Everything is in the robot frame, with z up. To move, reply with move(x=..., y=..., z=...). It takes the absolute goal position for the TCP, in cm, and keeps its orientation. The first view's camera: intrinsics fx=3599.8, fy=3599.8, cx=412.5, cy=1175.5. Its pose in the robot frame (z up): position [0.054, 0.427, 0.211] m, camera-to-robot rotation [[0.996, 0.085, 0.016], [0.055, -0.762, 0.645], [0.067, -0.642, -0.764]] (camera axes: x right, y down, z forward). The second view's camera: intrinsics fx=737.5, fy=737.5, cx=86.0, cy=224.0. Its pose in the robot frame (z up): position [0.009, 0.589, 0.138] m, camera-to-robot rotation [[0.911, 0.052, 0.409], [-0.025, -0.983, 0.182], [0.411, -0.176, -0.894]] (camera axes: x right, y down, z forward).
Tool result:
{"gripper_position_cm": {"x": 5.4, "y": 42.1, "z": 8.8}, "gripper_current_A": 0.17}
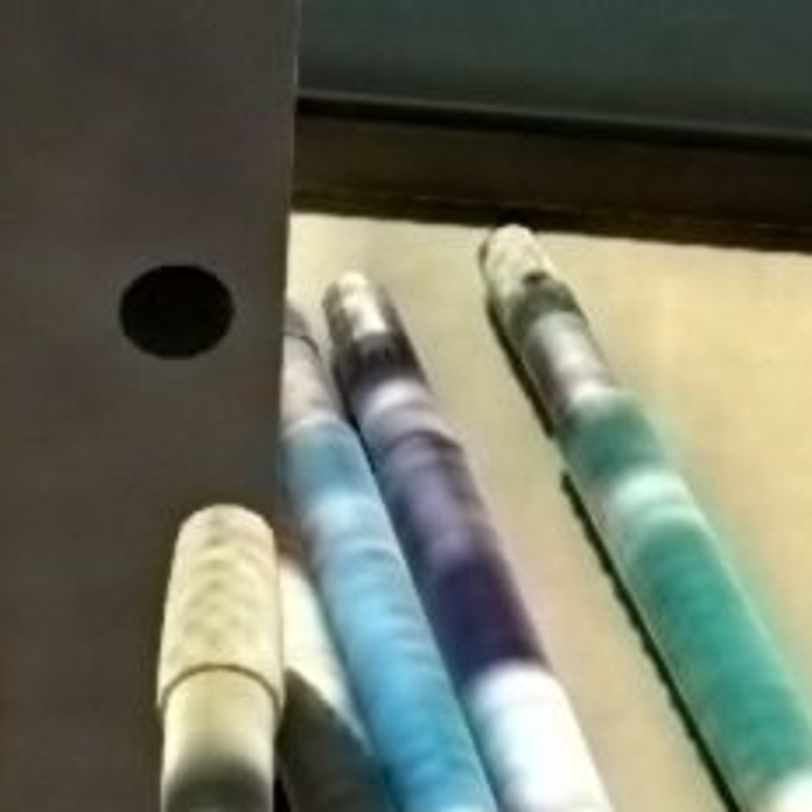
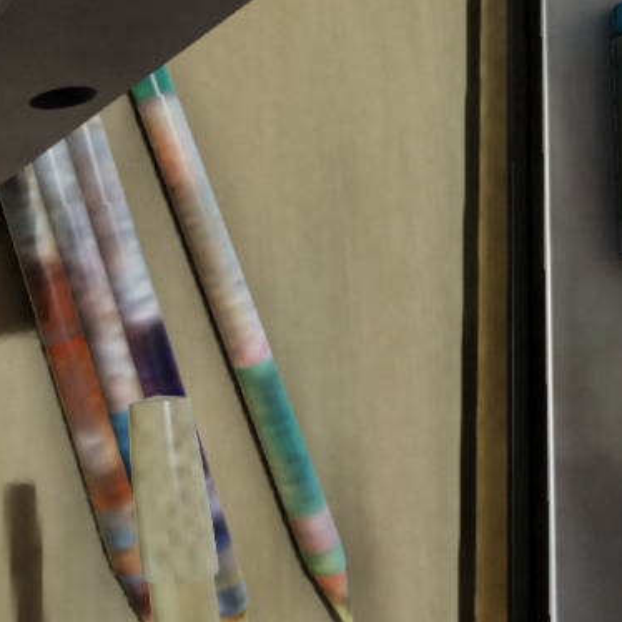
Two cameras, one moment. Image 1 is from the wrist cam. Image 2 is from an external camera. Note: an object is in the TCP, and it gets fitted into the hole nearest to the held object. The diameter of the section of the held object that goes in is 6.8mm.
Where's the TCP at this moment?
{"x": 5.4, "y": 42.1, "z": 8.8}
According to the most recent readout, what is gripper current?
0.17 A
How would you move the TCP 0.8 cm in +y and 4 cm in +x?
move(x=9.4, y=42.9, z=8.8)
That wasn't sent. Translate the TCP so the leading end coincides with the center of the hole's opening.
move(x=4.8, y=45.2, z=8.1)
